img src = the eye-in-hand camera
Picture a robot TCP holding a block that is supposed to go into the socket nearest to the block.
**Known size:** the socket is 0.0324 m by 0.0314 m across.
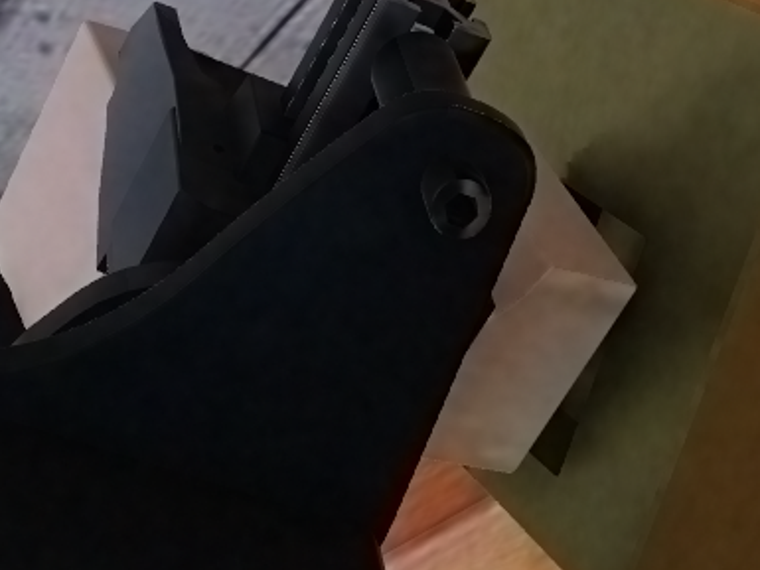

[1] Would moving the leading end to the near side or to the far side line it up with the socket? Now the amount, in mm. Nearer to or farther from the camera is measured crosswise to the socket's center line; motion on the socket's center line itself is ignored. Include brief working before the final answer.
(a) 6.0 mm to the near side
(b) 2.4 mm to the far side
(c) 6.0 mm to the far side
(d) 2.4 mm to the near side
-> Leading end at (523, 306), socket at (537, 311)
Gap along the axis ≈ 6.1 mm
Pushed straight in, it lands at (564, 313)
Its miss has a component of 27.2 px to the near side
Scale that way ≈ 4.55 px/mm
Offset = 27.2 / 4.55 = 6.0 mm
Answer: c

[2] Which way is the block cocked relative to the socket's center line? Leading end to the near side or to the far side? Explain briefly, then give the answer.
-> If it were straight, the block would be seen about 56° from end-on
It's seen about 52° from end-on
Its tail end leans 56 - 52 = 4° to the near side, so its leading end points to the far side
Answer: far side

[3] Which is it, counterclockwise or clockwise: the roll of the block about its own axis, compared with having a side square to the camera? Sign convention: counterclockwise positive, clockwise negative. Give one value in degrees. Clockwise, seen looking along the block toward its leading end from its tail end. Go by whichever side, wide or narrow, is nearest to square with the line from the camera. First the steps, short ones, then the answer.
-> Across its leading end, its midline runs from (465, 398) to (585, 210)
Square to the camera, that would run from (500, 427) to (547, 186)
So it's rolled about 32° clockwise
Answer: -32

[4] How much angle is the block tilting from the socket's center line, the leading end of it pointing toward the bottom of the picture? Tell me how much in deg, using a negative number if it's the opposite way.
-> 1

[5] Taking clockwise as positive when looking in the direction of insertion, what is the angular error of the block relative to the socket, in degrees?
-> 16°

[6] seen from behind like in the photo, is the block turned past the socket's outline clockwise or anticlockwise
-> clockwise

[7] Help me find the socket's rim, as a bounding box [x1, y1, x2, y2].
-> [443, 153, 646, 482]

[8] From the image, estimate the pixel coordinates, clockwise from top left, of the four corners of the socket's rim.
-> (520, 153), (646, 238), (556, 482), (443, 374)

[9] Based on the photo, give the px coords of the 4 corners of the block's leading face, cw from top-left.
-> (534, 140), (642, 286), (512, 478), (422, 324)

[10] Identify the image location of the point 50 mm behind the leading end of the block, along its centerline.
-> (165, 235)

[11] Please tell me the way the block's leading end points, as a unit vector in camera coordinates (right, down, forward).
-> [0.85, 0.18, 0.50]

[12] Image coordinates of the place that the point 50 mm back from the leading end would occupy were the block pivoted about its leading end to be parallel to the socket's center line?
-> (149, 242)
